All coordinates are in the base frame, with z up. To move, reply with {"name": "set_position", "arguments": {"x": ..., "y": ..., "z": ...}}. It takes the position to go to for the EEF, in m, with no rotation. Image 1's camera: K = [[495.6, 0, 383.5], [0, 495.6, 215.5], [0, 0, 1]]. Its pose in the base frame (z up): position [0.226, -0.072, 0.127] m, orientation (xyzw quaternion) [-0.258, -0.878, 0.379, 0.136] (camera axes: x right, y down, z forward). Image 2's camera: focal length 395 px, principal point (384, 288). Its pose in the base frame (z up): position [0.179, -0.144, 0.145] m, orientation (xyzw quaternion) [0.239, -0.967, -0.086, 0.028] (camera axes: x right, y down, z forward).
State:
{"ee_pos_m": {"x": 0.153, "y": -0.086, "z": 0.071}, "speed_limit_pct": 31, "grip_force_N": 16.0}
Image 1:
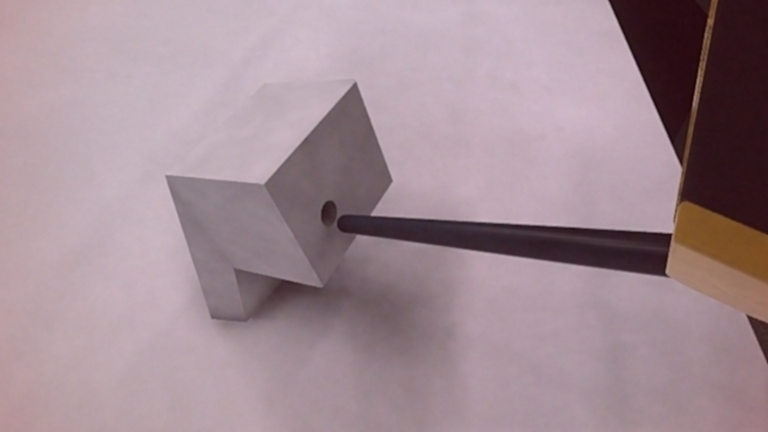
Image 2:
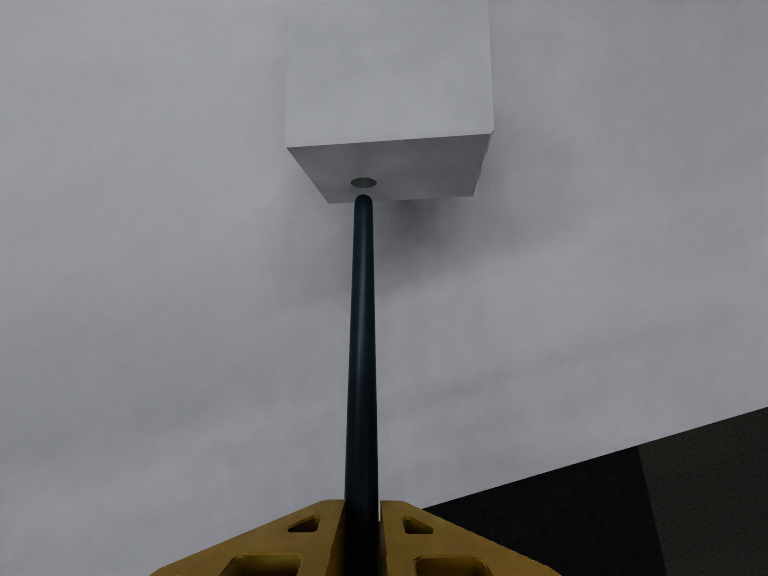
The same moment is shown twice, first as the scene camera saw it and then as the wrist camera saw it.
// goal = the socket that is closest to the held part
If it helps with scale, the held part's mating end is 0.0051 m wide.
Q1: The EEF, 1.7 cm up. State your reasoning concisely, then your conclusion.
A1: Now at {"x": 0.153, "y": -0.086, "z": 0.071}
Move by {"x": 0.000, "y": 0.000, "z": 0.017}
x: 0.153 + 0.000 = 0.153
y: -0.086 + 0.000 = -0.086
z: 0.071 + 0.017 = 0.088
Answer: {"name": "set_position", "arguments": {"x": 0.153, "y": -0.086, "z": 0.088}}
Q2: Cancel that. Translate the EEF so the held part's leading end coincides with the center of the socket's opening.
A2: {"name": "set_position", "arguments": {"x": 0.154, "y": -0.089, "z": 0.073}}
